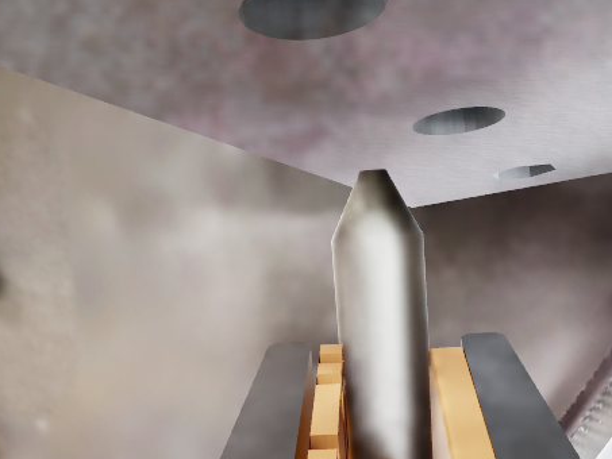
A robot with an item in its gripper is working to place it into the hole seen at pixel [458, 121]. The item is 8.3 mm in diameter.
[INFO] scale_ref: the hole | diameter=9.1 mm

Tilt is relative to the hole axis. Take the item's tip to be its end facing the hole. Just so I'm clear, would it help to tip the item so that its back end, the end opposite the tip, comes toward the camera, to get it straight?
Yes
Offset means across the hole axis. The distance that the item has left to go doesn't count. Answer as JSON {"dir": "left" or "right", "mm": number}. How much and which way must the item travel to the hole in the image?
{"dir": "right", "mm": 8.4}
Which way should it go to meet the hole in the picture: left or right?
Right
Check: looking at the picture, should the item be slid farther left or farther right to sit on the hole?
Farther right
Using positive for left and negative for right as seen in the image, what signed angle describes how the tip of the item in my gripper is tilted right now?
-3°
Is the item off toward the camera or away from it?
toward
